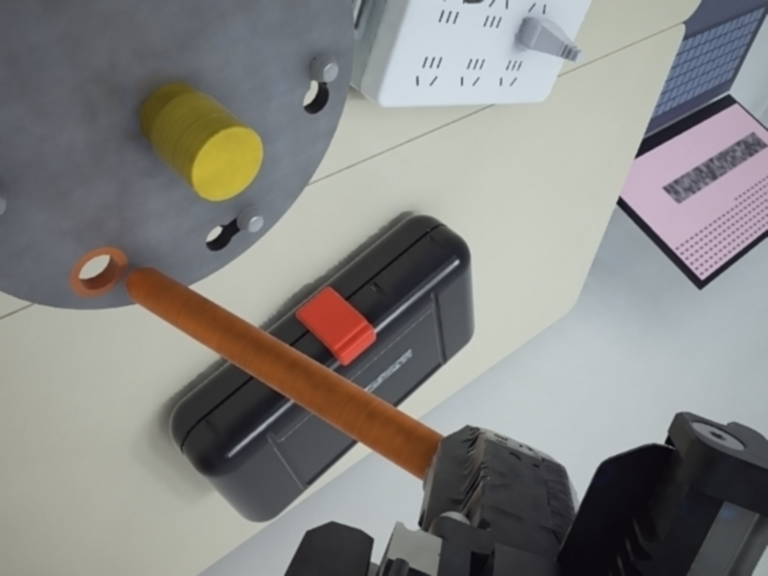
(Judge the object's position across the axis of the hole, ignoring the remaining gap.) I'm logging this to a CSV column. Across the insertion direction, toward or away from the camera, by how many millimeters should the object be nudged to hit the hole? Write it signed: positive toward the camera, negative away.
7.7
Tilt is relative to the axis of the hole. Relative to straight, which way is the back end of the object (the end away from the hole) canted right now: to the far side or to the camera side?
Camera side
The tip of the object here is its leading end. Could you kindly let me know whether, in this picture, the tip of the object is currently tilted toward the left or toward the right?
The tip is tilted toward the left.
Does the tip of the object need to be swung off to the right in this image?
Yes.
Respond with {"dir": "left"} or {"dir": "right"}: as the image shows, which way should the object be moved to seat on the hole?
{"dir": "left"}
